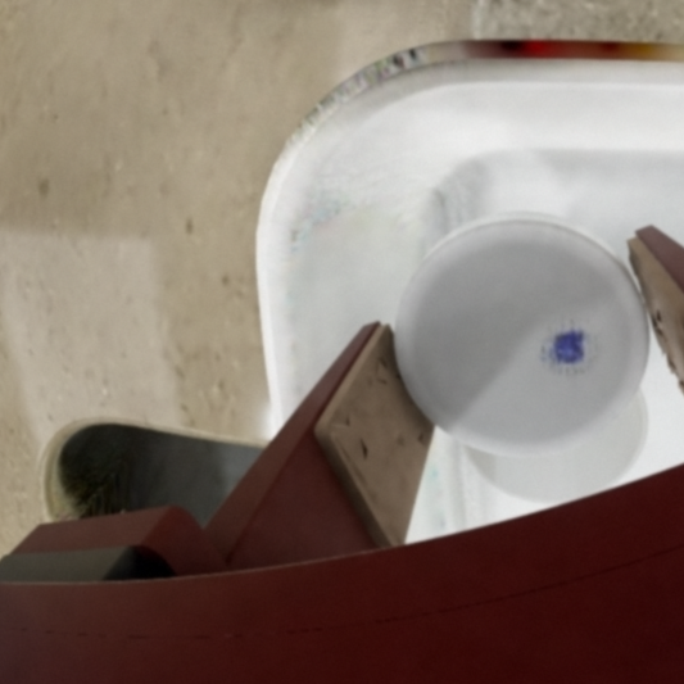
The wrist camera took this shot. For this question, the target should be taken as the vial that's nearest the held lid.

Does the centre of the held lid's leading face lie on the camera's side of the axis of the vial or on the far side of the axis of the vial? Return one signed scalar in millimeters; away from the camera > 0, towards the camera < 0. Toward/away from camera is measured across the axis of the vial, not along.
-25

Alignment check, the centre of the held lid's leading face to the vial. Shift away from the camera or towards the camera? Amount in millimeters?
away, 25 mm

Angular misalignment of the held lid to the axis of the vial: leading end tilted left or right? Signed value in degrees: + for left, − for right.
0.4

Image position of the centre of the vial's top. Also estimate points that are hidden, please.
(553, 429)

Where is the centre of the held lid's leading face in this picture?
(522, 330)

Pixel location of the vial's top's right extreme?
(649, 427)

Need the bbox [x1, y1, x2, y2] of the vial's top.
[458, 341, 649, 505]

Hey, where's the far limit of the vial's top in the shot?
(553, 506)

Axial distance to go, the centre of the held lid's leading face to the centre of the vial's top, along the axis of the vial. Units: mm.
8 mm

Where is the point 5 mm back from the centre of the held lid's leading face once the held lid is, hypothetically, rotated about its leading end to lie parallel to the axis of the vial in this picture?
(521, 340)

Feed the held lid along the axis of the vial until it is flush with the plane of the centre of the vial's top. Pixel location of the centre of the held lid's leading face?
(523, 316)
